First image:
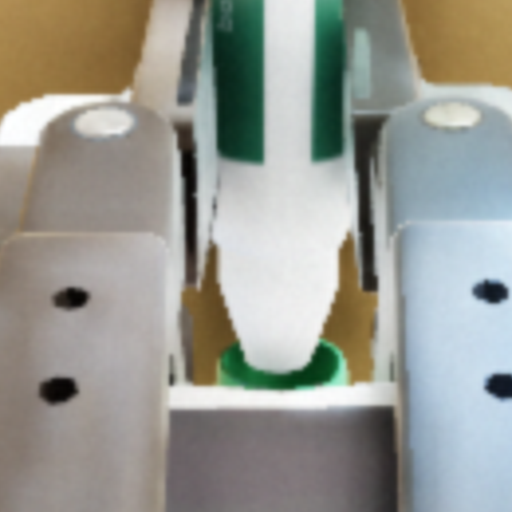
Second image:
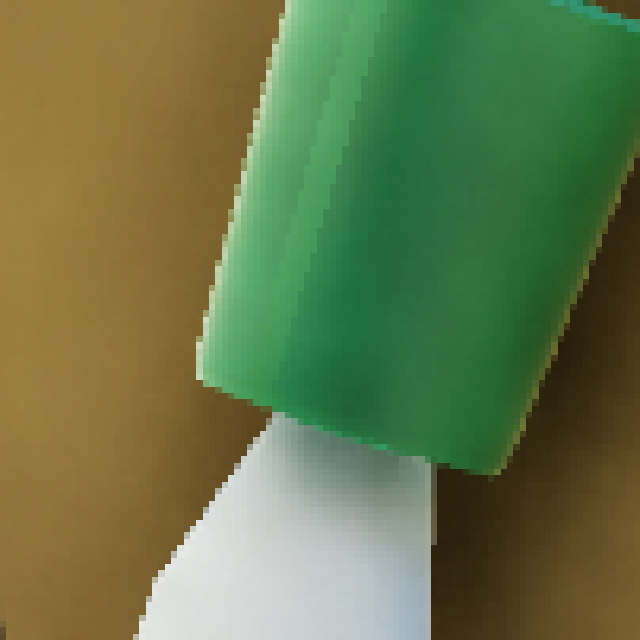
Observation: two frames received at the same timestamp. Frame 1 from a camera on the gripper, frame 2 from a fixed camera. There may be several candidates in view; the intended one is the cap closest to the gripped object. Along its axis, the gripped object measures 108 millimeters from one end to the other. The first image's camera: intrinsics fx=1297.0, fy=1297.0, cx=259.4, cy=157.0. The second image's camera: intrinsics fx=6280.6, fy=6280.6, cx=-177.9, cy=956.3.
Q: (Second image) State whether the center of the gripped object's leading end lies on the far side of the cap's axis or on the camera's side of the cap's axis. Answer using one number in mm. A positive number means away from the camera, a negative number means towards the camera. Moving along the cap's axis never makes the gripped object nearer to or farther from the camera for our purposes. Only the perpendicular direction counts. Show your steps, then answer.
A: The second image: leading end at (355, 435), cap at (346, 426)
The first image: leading end at (278, 357), cap at (282, 360)
Let g be the gap along the axis, d the offset away from the second image's camera, and s the offset to the right in the second image
s ≈ 0.5 mm
In the second image it looks 0.3 mm out along the axis: 1.0 g - 0.05 d = 0.3
In the first image it looks -0.5 mm across the axis (right is positive): 0.51 d - 0.86 s = -0.5
Solving: g = 0.3 mm, d = -0.1 mm
Final answer: -0.1
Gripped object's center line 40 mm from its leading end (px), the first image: (279, 45)
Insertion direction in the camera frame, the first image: [0.00, 0.95, 0.32]
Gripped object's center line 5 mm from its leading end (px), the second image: (323, 531)
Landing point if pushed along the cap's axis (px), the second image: (357, 429)
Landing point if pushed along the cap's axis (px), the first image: (278, 359)
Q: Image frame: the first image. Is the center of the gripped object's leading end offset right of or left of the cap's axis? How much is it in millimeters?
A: Left, 0.5 mm
